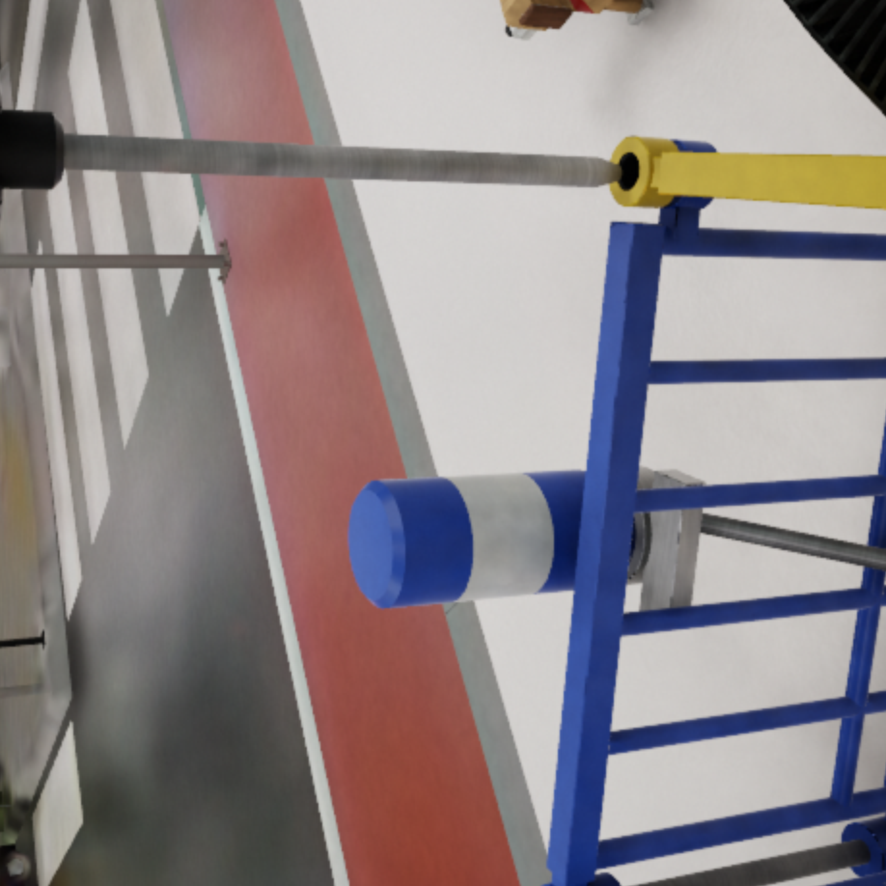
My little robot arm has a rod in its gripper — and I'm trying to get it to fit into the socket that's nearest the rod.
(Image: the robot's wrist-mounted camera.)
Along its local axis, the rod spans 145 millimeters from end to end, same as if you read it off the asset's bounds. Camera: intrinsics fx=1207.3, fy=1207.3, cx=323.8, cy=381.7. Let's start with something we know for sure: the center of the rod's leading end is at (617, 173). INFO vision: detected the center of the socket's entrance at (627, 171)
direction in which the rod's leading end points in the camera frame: [0.94, -0.03, 0.34]
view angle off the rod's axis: 56.5 deg
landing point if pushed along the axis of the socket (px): (622, 173)
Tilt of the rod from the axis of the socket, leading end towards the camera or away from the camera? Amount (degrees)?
1.4 deg towards
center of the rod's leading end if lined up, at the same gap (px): (622, 171)
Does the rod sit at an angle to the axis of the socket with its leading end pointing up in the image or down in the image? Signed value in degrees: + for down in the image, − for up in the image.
-0.7
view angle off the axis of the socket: 54.6 deg
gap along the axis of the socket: 1.4 mm
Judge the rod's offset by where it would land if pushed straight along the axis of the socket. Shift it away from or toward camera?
Toward
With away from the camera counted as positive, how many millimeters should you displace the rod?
-1.6 mm
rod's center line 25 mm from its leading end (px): (506, 168)
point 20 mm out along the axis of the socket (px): (541, 166)
